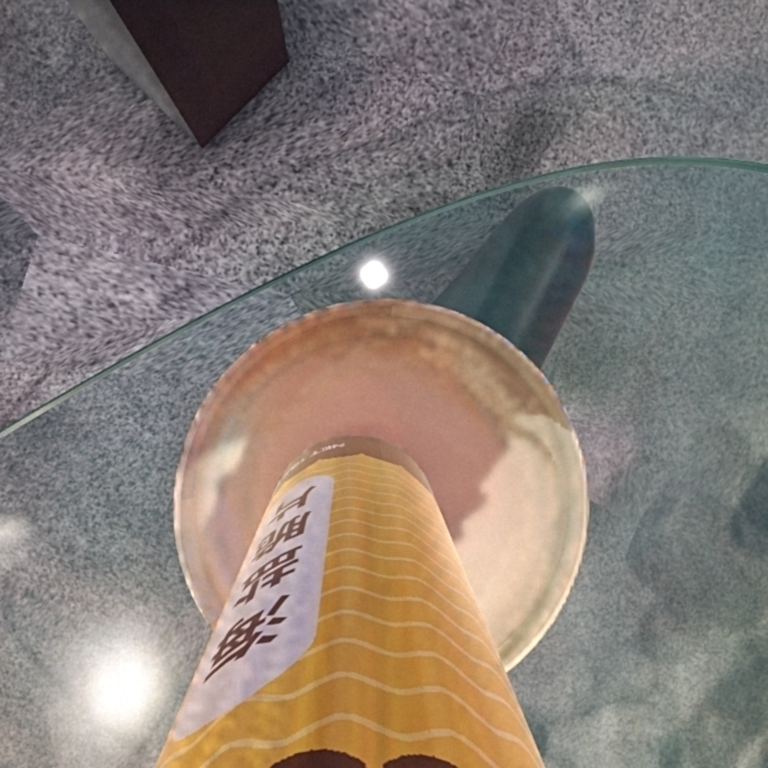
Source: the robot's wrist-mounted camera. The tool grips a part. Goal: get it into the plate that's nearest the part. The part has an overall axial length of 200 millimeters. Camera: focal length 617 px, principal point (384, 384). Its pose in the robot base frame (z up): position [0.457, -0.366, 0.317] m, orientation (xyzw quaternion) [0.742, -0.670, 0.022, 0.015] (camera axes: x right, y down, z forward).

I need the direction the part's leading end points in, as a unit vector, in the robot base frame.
[0.13, 0.01, -0.99]
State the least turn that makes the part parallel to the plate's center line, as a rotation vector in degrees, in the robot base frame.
[0, 8, 0]
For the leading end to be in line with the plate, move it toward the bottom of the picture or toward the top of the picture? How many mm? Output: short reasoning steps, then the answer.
Leading end at (353, 515), plate at (385, 506)
Gap along the axis ≈ 36.8 mm
Pushed straight in, it lands at (353, 498)
Its miss has a component of 8.2 px toward the top of the picture
Scale that way ≈ 2.12 px/mm
Offset = 8.2 / 2.12 = 3.9 mm
Answer: down, 3.9 mm
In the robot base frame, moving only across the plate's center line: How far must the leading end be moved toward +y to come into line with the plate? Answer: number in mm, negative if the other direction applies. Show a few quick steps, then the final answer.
Move to the right ≈ 15.1 mm, along [0.10, -0.99, 0.00]
Move toward the bottom of the picture ≈ 3.9 mm, along [-0.99, -0.10, 0.00]
y: 15.1 × -0.99 + 3.9 × -0.1 = -15.3 mm
Answer: -15.3
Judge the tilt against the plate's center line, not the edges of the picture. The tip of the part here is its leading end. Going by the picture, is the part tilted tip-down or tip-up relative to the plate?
tip-up
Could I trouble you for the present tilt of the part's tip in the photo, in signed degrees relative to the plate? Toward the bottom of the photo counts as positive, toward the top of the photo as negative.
-8°
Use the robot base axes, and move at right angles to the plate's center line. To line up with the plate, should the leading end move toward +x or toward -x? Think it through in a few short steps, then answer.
Move to the right ≈ 15.1 mm, along [0.10, -0.99, 0.00]
Move toward the bottom of the picture ≈ 3.9 mm, along [-0.99, -0.10, 0.00]
x: 15.1 × 0.1 + 3.9 × -0.99 = -2.4 mm
Answer: -x
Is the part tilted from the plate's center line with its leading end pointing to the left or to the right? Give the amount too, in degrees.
0°
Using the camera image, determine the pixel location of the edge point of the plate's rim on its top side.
(385, 304)
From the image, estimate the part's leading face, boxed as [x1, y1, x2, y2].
[270, 434, 434, 593]
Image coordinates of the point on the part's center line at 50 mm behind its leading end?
(352, 566)
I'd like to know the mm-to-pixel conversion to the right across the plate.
2.1
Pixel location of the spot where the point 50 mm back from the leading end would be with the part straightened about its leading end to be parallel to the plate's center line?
(353, 546)
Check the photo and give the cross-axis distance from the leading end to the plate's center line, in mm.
15.6 mm
